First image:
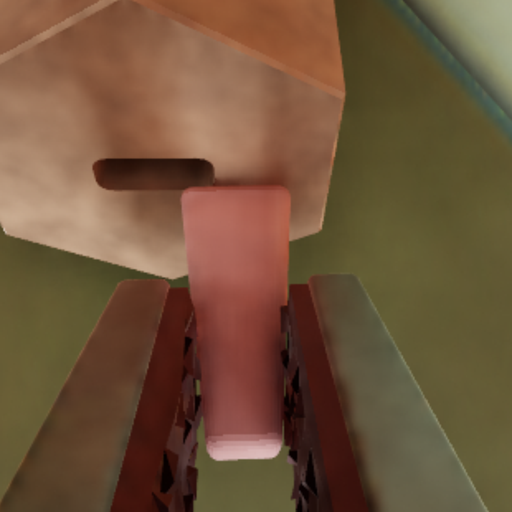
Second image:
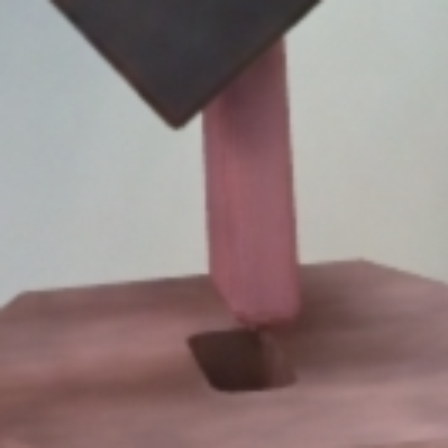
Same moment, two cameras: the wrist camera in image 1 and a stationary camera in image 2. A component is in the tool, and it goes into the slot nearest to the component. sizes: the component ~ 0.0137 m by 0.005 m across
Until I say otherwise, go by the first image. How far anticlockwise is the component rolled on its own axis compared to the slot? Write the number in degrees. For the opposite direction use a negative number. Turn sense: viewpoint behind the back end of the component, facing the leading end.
0
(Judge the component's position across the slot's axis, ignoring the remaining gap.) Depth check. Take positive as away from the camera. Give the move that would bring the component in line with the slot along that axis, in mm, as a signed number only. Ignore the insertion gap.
-2
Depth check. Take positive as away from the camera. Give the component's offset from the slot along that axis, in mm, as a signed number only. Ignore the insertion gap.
+2
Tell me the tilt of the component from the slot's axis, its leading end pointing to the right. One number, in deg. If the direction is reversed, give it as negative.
-1
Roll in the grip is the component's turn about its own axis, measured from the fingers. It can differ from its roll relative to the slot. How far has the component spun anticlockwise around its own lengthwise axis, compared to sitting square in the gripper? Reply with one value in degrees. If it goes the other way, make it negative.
-1
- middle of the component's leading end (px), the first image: (235, 193)
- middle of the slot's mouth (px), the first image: (154, 175)
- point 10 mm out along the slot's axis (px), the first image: (150, 241)
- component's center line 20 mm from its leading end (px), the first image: (240, 333)
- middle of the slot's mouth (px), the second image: (241, 360)
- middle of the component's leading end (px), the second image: (255, 306)
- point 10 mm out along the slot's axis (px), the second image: (233, 223)
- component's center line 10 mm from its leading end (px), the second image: (248, 171)
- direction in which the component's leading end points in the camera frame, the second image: [0.04, 0.96, 0.29]
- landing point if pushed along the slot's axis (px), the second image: (255, 316)
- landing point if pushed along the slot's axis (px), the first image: (235, 188)
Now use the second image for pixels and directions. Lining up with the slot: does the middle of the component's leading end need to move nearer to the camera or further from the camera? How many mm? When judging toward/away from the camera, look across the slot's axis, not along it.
10 mm nearer
